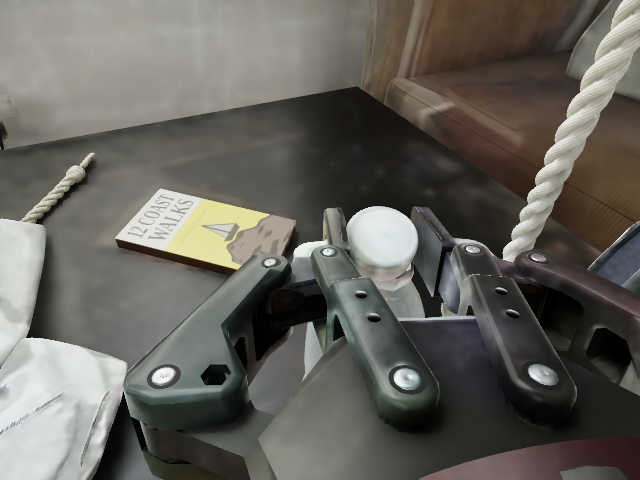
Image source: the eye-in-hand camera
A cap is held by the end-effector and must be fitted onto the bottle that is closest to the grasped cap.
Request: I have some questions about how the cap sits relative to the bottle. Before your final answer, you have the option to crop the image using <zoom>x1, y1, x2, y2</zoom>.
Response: <zoom>320, 170, 440, 290</zoom>
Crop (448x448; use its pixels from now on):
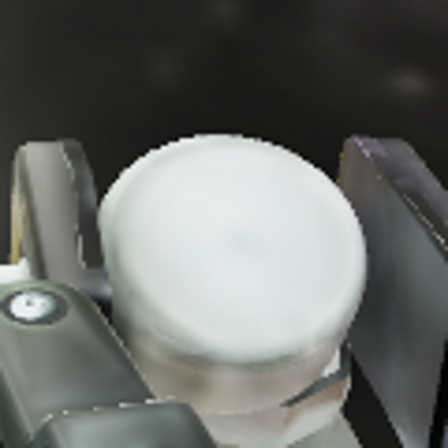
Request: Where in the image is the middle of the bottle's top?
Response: [254, 325]
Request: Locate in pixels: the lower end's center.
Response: [215, 296]
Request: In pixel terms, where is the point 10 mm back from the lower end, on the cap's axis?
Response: [228, 251]
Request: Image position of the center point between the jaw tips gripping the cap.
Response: [206, 216]
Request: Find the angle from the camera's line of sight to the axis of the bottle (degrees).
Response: 45.5
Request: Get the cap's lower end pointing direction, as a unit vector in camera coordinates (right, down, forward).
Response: [-0.02, 0.51, 0.86]
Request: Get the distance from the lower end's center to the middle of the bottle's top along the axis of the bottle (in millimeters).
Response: 4.6
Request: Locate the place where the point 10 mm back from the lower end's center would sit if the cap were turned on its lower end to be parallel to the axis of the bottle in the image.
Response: [232, 232]
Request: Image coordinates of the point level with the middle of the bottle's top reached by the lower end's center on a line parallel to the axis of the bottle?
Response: [207, 324]
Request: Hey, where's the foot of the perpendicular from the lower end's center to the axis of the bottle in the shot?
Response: [263, 297]
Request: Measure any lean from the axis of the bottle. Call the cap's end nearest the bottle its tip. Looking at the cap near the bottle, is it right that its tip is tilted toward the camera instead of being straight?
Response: No
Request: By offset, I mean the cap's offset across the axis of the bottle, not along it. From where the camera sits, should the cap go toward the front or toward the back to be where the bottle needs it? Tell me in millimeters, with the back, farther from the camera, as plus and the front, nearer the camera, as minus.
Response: +2.1 mm
